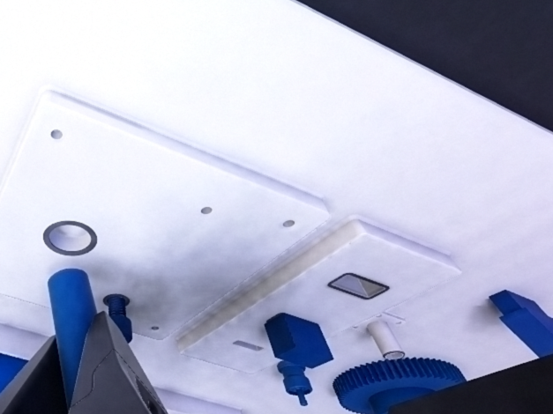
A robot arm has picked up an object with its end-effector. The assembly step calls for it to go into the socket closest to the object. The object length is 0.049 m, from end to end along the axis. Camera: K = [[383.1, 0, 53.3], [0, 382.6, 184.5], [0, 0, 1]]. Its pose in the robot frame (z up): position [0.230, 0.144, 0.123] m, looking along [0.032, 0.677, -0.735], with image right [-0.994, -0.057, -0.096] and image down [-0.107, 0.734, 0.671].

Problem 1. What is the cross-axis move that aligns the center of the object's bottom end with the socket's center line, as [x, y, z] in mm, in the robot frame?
[0.7, -7.2, 0.0]

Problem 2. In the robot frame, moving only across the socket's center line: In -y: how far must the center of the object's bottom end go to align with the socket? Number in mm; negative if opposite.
7

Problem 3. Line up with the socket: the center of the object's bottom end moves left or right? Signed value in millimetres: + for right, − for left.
0

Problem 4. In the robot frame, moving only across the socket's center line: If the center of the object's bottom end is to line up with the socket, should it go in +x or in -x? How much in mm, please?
1 mm +x

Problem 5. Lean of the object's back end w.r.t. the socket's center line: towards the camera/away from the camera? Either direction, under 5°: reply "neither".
neither

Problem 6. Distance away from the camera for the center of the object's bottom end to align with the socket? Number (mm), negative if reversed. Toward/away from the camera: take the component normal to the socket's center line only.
-7

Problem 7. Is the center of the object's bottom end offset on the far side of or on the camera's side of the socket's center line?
Far side

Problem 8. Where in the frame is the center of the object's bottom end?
(67, 280)

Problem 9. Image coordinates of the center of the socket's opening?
(69, 239)

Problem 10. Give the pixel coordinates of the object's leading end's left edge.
(47, 282)

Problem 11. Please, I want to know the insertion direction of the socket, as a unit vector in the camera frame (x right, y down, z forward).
[0.10, -0.67, 0.74]

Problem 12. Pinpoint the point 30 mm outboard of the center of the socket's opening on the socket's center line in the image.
(64, 305)

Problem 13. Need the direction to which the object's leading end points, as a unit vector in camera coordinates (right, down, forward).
[-0.15, -0.66, 0.74]

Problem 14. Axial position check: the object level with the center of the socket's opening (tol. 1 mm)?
No

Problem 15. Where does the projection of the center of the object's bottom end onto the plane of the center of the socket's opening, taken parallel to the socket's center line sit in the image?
(70, 250)

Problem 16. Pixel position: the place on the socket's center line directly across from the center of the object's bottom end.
(67, 269)
